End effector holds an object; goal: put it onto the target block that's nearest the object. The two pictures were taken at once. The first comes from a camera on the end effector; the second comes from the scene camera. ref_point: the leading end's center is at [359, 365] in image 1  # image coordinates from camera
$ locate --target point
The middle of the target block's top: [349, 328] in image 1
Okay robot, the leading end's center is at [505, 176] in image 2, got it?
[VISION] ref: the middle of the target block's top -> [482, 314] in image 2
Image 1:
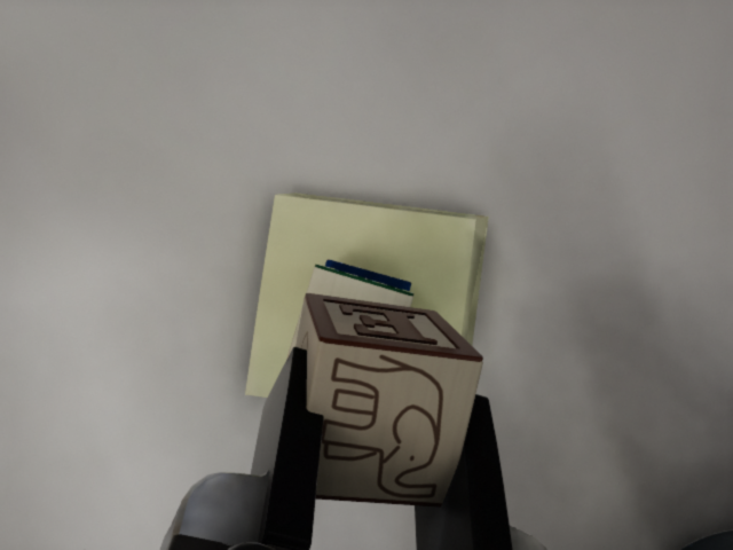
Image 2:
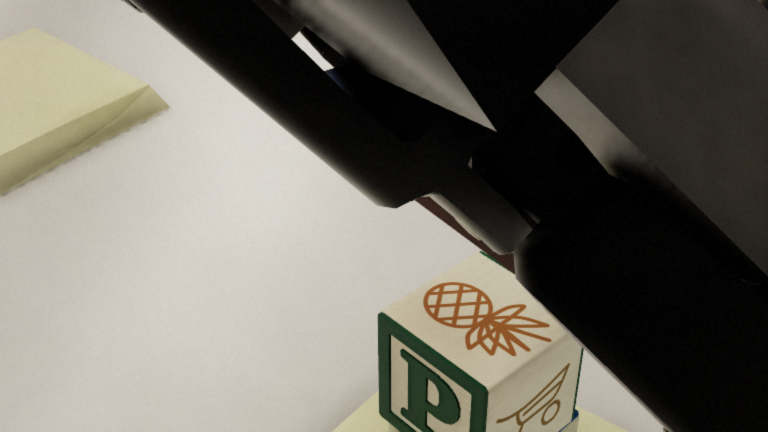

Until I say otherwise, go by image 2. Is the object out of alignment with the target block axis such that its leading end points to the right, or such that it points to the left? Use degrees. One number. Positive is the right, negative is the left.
-6
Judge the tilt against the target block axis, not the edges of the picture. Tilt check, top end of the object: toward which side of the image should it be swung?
Left
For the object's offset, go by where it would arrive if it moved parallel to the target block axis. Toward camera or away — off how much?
7 mm toward the camera.
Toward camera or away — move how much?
7 mm away from the camera.
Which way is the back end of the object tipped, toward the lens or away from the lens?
Toward the lens
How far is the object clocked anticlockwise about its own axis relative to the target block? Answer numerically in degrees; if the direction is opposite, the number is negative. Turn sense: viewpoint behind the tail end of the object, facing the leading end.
7
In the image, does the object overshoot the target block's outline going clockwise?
No.
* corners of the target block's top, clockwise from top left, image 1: [314, 263], [415, 293], [384, 394], [284, 363]
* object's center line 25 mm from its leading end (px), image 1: [383, 416]
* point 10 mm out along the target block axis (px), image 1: [346, 331]
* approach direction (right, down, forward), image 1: [0.04, 0.01, 1.00]
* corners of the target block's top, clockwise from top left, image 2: [375, 311], [479, 248], [590, 316], [486, 392]
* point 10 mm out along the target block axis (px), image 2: [485, 274]
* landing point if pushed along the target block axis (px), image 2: [493, 338]
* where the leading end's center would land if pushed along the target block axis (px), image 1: [366, 346]
